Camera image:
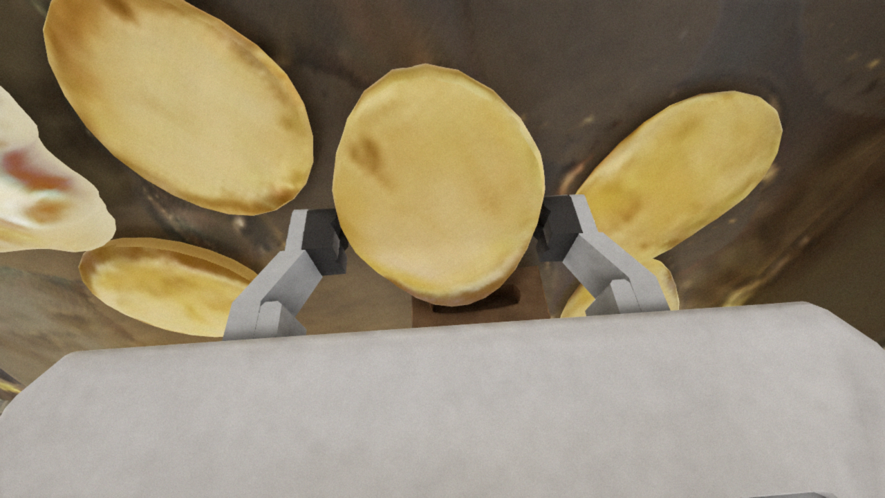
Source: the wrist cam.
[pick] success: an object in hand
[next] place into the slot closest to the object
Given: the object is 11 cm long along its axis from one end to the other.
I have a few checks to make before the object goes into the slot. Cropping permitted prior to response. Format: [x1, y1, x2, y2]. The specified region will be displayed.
[220, 0, 620, 400]
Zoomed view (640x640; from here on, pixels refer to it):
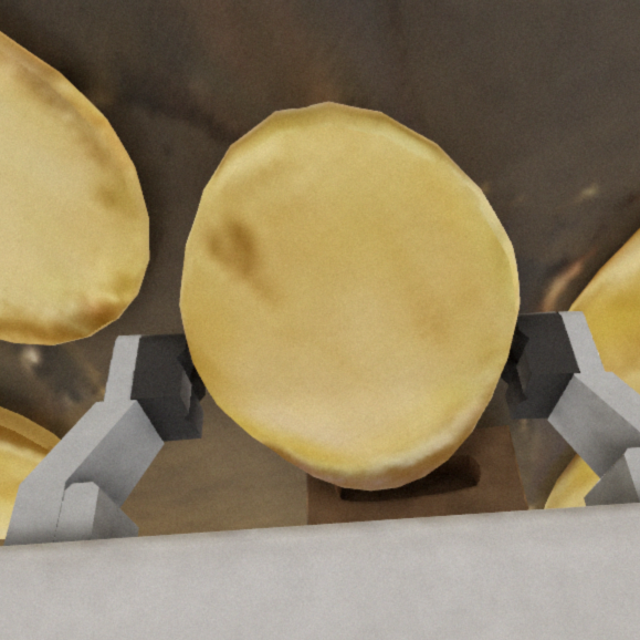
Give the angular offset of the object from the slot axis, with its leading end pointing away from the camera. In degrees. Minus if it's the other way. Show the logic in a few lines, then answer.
If it were straight, the object would be seen about 24° from end-on
It's seen about 29° from end-on
Its rear end leans 29 - 24 = 5° farther from the camera, so its leading end points closer to the camera
Answer: -5
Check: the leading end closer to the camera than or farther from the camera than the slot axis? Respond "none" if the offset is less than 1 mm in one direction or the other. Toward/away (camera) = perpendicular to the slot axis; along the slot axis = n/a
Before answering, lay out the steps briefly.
Leading end at [382, 481], slot at [406, 478]
Gap along the axis ≈ 1.3 mm
Pushed straight in, it lands at [383, 483]
Its miss has a component of 1.3 px closer to the camera
Scale that way ≈ 3.12 px/mm
Offset = 1.3 / 3.12 = 0.4 mm
Answer: none
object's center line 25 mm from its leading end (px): [374, 434]
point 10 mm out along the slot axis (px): [405, 463]
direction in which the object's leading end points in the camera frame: [0.13, 0.60, 0.79]
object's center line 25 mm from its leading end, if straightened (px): [374, 442]
